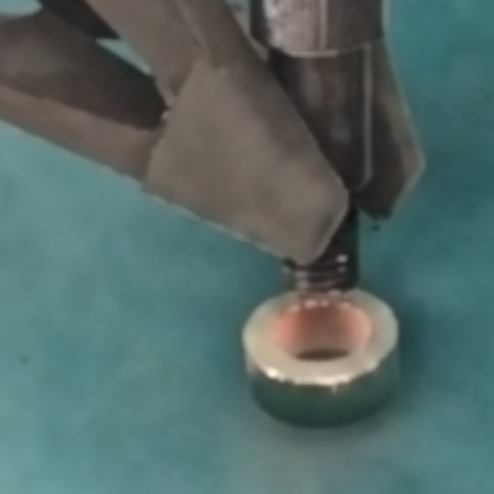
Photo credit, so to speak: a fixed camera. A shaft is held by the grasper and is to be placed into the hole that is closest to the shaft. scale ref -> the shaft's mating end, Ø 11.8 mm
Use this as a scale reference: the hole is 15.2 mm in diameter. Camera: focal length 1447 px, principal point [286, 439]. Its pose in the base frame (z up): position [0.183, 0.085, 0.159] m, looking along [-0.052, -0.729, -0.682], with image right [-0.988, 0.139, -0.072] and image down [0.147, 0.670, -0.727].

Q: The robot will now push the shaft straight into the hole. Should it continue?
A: No. Swing the shaft's top 3.0 degrees to the left and 14.1 degrees toward the viewer, pivoting on its leading end. Then slide it straight in.
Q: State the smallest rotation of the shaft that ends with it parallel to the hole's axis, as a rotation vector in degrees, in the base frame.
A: [-14, 5, 0]
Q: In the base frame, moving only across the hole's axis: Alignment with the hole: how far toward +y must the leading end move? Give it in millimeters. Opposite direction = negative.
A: 0.1
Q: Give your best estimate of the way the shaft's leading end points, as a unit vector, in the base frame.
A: [0.08, 0.24, -0.97]
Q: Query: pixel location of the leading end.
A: [319, 289]
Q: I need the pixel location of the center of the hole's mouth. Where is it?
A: [320, 331]
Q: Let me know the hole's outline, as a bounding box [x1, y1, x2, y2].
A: [274, 302, 367, 361]
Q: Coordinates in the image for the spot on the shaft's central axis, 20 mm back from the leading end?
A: [318, 167]
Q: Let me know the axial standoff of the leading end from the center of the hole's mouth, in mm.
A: 8.4
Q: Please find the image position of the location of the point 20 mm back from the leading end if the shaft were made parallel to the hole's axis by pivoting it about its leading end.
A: [312, 182]
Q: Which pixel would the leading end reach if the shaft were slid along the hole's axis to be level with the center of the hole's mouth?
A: [322, 330]
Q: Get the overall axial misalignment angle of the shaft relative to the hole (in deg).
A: 14.5
